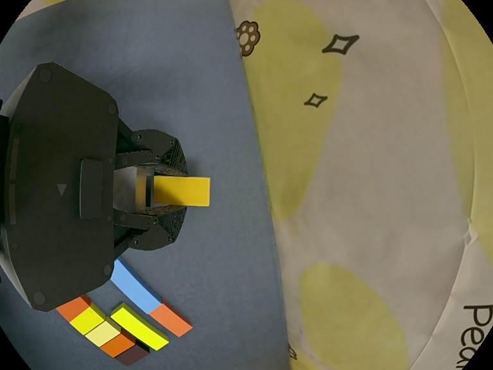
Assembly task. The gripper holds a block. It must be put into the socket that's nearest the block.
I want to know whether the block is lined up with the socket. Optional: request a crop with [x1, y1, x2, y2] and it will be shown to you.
[120, 150, 220, 250]
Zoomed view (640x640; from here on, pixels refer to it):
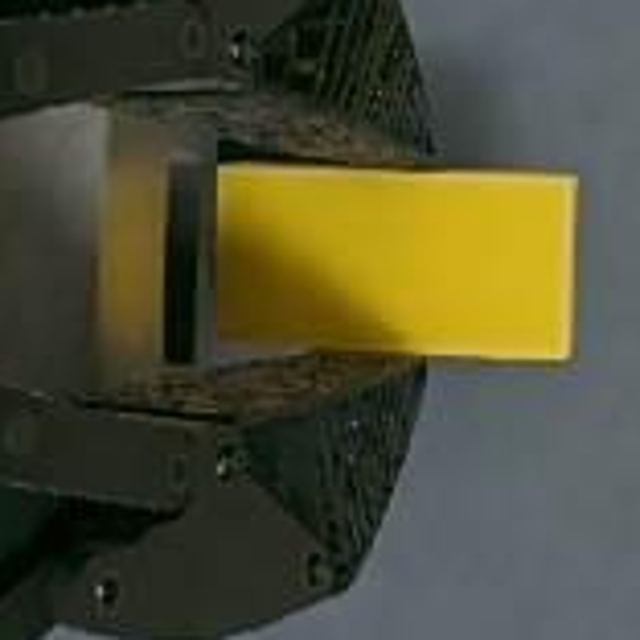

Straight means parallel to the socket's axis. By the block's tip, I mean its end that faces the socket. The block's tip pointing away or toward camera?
away

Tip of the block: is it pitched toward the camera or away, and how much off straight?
Away, 4°

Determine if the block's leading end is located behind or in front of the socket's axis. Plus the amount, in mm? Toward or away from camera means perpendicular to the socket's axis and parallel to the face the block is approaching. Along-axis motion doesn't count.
Can't tell exactly from this view: somewhere between 2.0 mm in front and 8.0 mm behind. A closer look or another angle would help.

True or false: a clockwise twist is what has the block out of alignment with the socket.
False

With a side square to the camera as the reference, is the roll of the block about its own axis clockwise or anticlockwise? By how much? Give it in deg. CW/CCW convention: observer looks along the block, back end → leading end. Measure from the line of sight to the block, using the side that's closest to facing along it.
anticlockwise, 6 degrees

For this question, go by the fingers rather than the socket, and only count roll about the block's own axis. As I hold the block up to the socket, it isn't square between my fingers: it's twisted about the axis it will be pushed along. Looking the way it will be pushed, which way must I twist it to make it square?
Clockwise

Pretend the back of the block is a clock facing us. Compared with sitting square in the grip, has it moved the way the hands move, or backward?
It has moved backward, 5°.

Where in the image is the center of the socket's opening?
[181, 267]

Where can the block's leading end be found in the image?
[227, 251]

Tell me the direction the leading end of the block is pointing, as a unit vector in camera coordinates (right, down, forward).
[-0.99, -0.04, -0.14]

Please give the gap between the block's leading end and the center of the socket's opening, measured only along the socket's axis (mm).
6.2 mm

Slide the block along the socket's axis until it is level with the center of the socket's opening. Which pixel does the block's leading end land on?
[192, 249]

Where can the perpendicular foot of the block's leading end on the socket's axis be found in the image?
[217, 269]

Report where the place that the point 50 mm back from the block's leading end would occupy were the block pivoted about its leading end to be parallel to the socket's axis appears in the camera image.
[526, 265]
